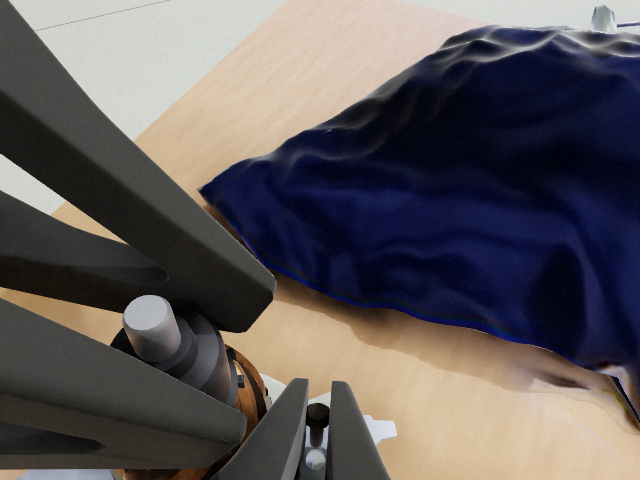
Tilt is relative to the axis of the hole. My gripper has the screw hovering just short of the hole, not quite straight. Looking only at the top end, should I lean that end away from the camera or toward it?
Toward the camera.
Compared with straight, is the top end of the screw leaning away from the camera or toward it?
Away
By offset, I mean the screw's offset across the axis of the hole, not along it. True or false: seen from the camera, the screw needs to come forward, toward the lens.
True
